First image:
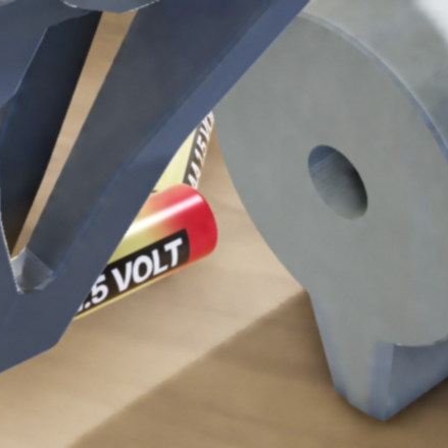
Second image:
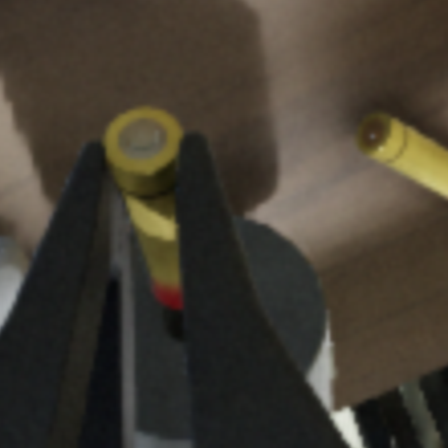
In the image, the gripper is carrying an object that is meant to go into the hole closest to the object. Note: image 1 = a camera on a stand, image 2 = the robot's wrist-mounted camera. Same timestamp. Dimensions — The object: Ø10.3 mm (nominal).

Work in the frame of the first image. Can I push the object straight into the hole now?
Not yet. Tilt the object's tail end 6° down in the image and 5° away from the camera, pivoting on its leading end. Shift the object 6 mm down in the image and 5 mm away from the camera. Then slide it straight in.
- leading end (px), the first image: (193, 218)
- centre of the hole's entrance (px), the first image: (337, 182)
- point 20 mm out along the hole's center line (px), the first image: (229, 252)
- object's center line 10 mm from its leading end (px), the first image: (134, 246)
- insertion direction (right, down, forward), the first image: [0.73, -0.48, 0.48]
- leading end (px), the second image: (182, 282)
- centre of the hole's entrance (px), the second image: (191, 316)
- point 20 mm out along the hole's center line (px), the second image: (175, 260)
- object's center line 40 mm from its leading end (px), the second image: (146, 153)
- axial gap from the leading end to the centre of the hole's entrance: 25 mm
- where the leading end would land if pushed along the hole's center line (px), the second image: (202, 351)
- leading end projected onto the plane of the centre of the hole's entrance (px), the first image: (330, 132)

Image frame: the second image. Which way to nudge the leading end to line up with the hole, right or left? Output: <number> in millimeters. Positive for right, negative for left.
0

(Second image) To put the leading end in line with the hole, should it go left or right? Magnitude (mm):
0 mm
